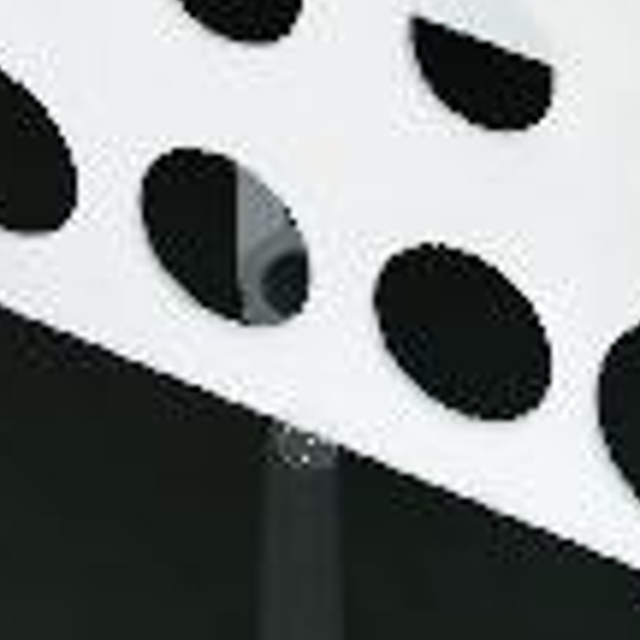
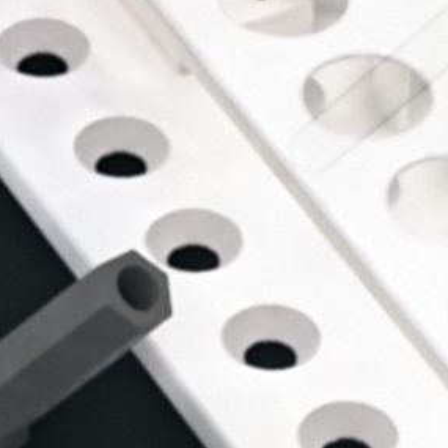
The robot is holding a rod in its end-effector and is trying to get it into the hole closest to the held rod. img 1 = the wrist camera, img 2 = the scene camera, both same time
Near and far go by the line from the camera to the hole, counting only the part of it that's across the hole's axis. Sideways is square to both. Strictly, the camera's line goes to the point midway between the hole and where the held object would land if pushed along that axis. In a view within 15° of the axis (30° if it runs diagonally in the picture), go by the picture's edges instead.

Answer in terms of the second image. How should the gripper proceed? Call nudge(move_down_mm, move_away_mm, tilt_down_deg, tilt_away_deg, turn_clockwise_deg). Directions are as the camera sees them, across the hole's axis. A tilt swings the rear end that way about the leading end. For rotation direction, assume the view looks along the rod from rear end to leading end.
nudge(0.4, -0.3, 2, 1, 0)

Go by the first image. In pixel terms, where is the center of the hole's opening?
(296, 285)

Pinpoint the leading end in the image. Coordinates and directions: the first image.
(302, 434)

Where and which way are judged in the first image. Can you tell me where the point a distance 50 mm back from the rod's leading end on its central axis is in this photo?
(301, 633)

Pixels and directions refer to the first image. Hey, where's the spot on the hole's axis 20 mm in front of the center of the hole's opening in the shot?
(300, 339)

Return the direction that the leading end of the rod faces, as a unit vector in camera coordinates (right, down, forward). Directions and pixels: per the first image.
[-0.09, -0.53, 0.84]

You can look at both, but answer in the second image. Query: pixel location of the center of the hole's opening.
(138, 288)

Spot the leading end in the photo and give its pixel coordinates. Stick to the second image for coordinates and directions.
(303, 158)

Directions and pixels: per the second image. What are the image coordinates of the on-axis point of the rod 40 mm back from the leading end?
(435, 48)

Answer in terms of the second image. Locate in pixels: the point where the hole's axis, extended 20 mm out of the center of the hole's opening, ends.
(201, 240)

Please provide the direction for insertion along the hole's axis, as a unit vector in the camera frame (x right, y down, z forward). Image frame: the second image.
[-0.60, 0.38, 0.71]

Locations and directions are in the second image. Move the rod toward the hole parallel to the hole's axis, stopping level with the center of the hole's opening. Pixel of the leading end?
(137, 285)

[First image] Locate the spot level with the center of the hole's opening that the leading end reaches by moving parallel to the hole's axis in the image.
(293, 284)

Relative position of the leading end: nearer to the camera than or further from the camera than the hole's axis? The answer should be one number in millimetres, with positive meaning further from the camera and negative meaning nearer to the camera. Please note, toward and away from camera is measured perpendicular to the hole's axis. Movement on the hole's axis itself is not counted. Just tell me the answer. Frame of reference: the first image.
-0.2
